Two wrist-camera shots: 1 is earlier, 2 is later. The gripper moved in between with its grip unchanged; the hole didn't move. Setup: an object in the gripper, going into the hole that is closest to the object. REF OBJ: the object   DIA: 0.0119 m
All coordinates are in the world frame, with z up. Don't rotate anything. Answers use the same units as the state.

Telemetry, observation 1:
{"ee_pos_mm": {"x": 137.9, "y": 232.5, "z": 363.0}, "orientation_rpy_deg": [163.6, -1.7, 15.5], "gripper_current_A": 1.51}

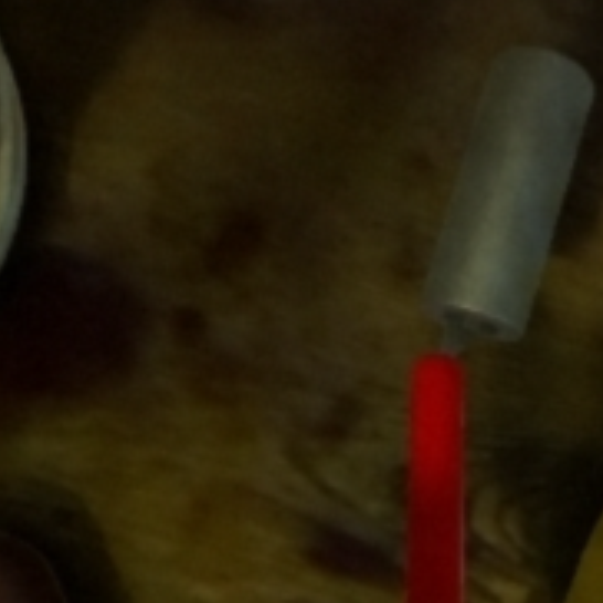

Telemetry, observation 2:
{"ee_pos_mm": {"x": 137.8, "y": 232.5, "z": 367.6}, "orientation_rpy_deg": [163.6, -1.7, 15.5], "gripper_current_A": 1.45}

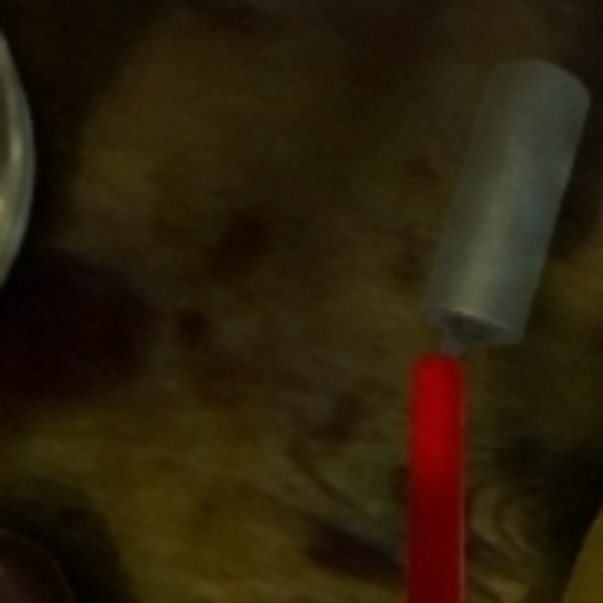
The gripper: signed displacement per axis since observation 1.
{"x": -0.1, "y": 0.0, "z": 4.6}

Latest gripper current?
1.45 A

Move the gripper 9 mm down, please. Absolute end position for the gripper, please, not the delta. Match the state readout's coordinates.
{"x": 137.8, "y": 232.5, "z": 358.6}
